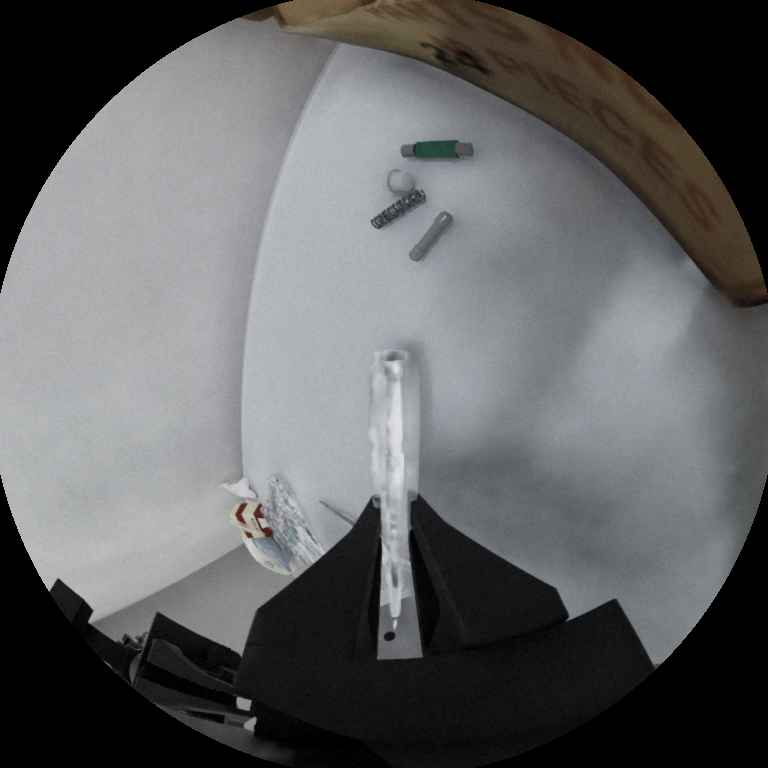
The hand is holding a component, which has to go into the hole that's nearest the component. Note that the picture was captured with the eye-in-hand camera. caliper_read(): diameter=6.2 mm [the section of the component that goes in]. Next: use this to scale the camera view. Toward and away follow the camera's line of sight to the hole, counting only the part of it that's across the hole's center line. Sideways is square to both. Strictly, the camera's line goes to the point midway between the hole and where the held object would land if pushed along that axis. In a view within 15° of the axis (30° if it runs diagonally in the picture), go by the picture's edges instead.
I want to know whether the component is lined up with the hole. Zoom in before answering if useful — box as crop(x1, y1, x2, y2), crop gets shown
crop(370, 580, 470, 680)
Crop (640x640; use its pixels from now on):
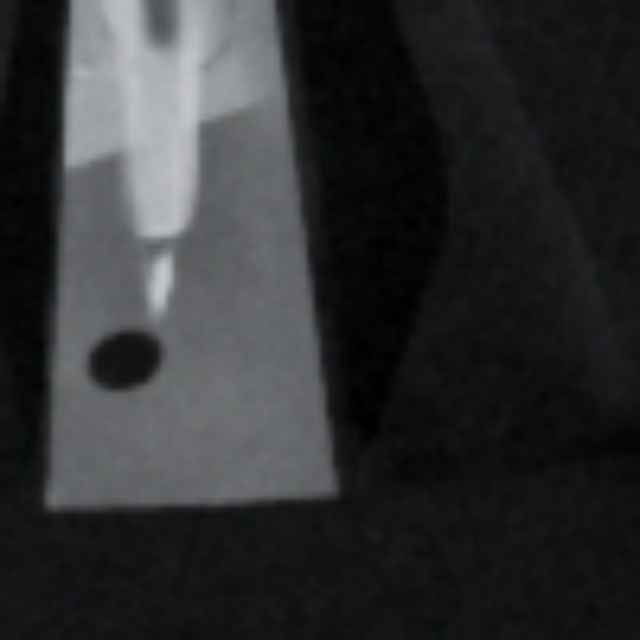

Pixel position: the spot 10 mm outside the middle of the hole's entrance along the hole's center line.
(84,312)

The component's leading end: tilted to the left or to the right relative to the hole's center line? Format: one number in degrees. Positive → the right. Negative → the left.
-17

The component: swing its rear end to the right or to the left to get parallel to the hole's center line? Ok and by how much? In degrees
left, 17°

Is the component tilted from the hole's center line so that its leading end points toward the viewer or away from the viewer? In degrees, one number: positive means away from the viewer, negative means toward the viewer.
+11

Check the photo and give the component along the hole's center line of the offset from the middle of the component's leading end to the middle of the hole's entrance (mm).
9.7 mm

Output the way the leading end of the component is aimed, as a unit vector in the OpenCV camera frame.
[0.02, 0.99, 0.14]

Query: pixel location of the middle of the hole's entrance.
(124,360)

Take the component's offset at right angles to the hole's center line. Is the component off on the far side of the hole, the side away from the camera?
No

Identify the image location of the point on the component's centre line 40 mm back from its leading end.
(157,47)

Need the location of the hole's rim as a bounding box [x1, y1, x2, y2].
[86, 329, 163, 391]

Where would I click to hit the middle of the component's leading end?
(156,305)
